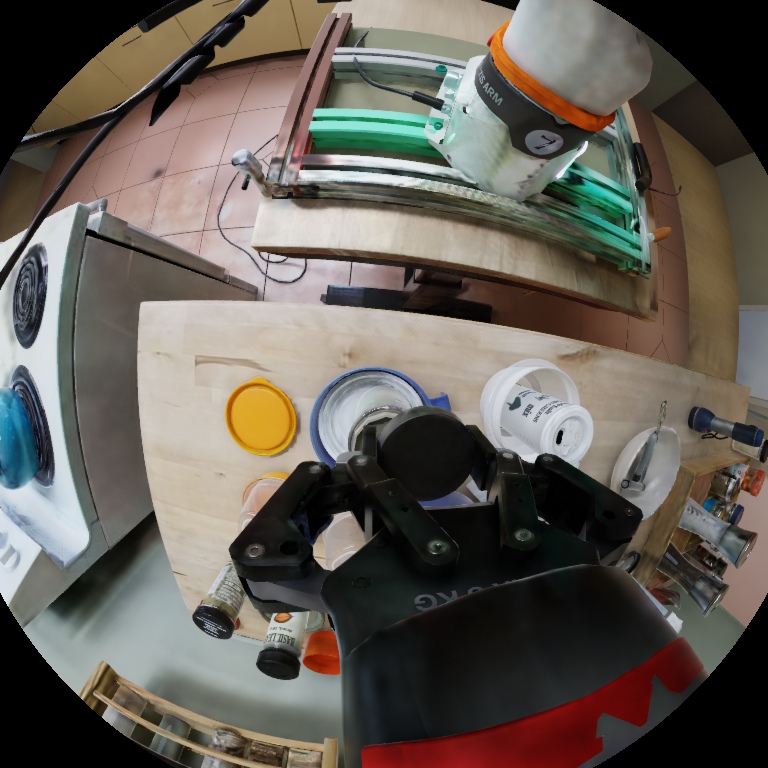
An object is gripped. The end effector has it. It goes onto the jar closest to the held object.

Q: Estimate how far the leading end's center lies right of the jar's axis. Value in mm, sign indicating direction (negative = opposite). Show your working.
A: Leading end at [424, 450], jar at [388, 450]
Gap along the axis ≈ 20.1 mm
Pushed straight on, it lands at [418, 438]
Its miss has a component of 32.4 px right
Scale that way ≈ 1.69 px/mm
Offset = 32.4 / 1.69 = 19.2 mm
Answer: 19.2

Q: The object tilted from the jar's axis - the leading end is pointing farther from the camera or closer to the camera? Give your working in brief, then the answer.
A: Leading end at [424, 450]
10 mm back along its center line: [427, 458]
If it were straight, that would be at [427, 457]
The difference has a component of 1.6 px farther from the camera
At about 1.81 px/mm, that's 1.6 / 1.81 = 0.9 mm
Its back end leans asin(0.9 / 10) = 5° that way, so its leading end points closer to the camera
Answer: Closer
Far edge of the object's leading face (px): [433, 487]
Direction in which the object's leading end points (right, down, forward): [-0.06, -0.23, 0.97]
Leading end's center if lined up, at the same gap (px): [390, 463]
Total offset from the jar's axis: 19.3 mm
